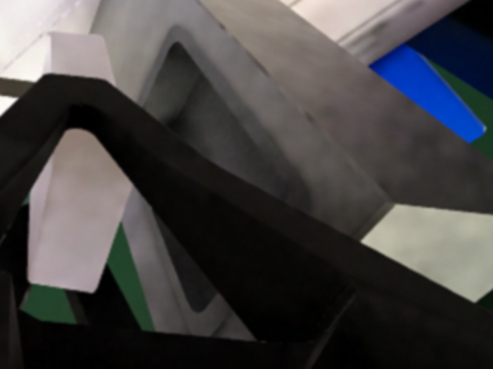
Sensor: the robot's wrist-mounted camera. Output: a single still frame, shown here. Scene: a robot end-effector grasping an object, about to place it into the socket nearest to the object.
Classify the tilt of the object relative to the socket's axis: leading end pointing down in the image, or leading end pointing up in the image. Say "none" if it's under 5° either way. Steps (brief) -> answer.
Leading end at (98, 148)
10 mm back along its center line: (58, 143)
If it were straight, that would be at (59, 143)
The difference has a component of 0.0 px up in the image
At about 4.2 px/mm, that's 0.0 / 4.2 = 0.0 mm
Its tail end leans asin(0.0 / 10) = 0° that way
Answer: none
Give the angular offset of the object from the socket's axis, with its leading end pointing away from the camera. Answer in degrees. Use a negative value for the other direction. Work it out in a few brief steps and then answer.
If it were straight, the object would be seen about 69° from end-on
It's seen about 78° from end-on
Its tail end leans 78 - 69 = 9° away from the camera, so its leading end points towards the camera
Answer: -9
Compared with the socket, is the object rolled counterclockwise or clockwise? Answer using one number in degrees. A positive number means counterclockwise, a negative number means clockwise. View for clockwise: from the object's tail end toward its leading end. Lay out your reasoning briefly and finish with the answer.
Across its leading end, its midline runs from (83, 202) to (116, 84)
Matched to the socket, that would run from (83, 201) to (116, 85)
So it's rolled about 1° counterclockwise
Answer: 1
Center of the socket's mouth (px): (184, 161)
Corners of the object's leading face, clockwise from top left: (102, 30), (138, 171), (93, 300), (77, 136)
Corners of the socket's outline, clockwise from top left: (175, 35), (293, 195), (195, 321), (125, 143)
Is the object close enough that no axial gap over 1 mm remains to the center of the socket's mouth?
No
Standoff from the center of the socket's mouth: 23.0 mm
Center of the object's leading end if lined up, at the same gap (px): (98, 151)
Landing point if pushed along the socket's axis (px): (183, 159)
